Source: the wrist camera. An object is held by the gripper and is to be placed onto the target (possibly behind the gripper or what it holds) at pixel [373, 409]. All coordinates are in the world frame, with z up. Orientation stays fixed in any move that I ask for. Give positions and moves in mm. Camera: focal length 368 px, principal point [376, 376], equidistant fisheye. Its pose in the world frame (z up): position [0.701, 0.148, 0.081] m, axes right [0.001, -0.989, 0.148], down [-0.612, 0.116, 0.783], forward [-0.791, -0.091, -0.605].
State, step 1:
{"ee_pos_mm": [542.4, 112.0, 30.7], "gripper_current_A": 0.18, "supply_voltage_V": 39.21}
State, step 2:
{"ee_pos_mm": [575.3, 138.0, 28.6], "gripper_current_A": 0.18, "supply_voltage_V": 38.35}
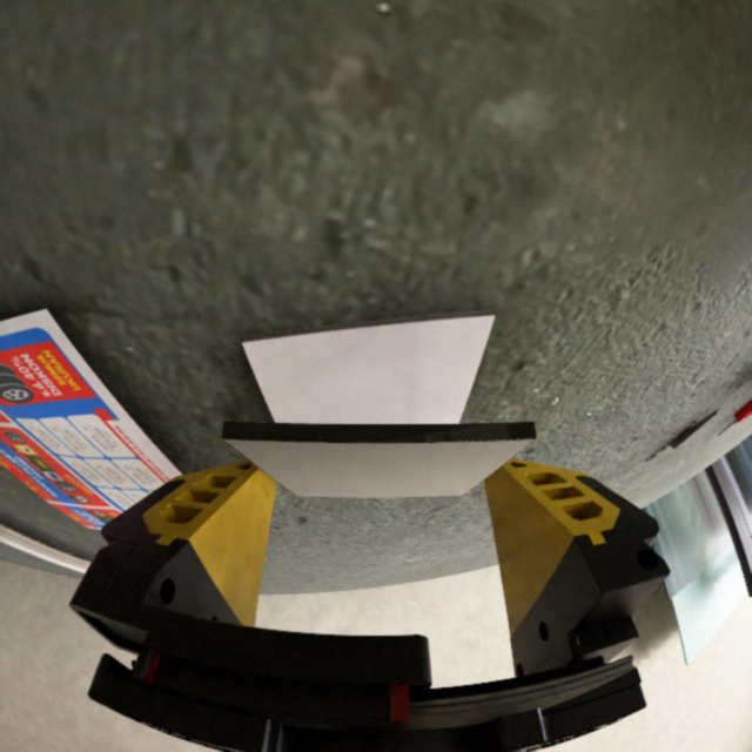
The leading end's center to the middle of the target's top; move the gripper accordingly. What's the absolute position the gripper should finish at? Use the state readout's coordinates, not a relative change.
[575.3, 137.1, 4.0]

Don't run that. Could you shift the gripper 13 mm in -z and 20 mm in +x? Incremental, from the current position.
[20.0, 0.0, -13.0]

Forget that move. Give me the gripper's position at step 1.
[542.4, 112.0, 30.7]
